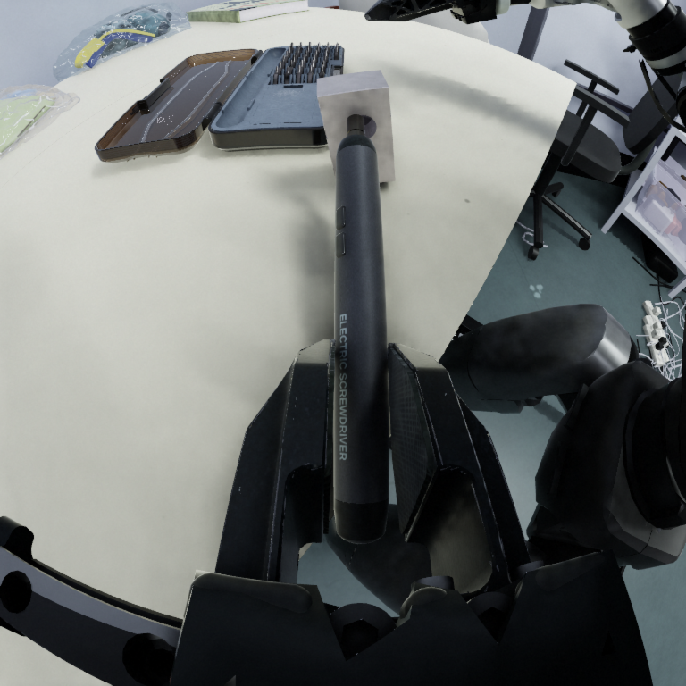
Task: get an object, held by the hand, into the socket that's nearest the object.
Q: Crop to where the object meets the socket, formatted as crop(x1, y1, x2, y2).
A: crop(310, 60, 410, 160)
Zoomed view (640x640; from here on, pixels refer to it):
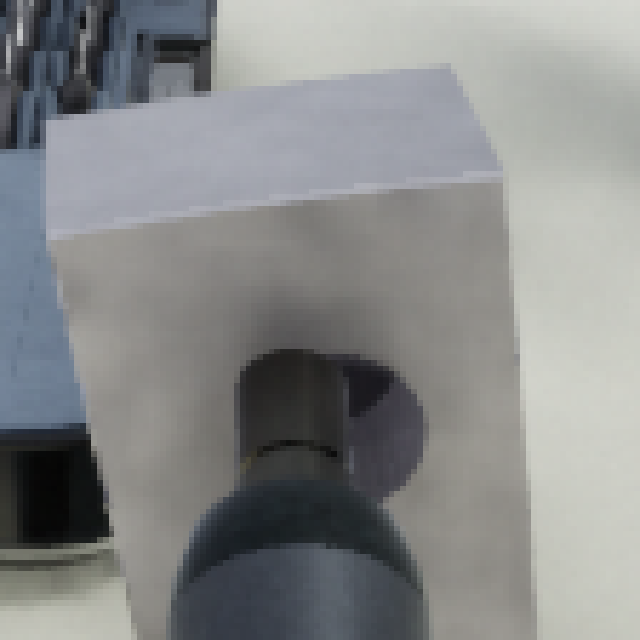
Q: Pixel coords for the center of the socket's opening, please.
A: (330, 436)
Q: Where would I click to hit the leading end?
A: (291, 385)
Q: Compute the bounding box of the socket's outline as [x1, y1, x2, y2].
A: [233, 353, 426, 516]
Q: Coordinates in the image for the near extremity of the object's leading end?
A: (280, 344)
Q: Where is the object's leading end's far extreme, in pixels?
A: (301, 424)
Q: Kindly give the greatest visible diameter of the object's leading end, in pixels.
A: 111 px
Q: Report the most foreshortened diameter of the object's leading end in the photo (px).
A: 81 px
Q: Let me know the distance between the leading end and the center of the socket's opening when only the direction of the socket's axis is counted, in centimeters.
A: 0.18 cm
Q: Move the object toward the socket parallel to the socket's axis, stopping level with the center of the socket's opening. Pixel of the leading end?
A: (289, 374)
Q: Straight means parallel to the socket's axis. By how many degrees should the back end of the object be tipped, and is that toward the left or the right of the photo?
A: 6°, toward the right.
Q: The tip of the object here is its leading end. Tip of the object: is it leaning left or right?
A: Right.
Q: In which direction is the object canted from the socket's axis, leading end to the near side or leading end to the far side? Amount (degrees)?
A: Near side, 13°
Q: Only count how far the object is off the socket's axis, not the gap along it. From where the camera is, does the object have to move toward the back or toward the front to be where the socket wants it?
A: back
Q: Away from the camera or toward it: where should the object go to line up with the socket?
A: Away from it
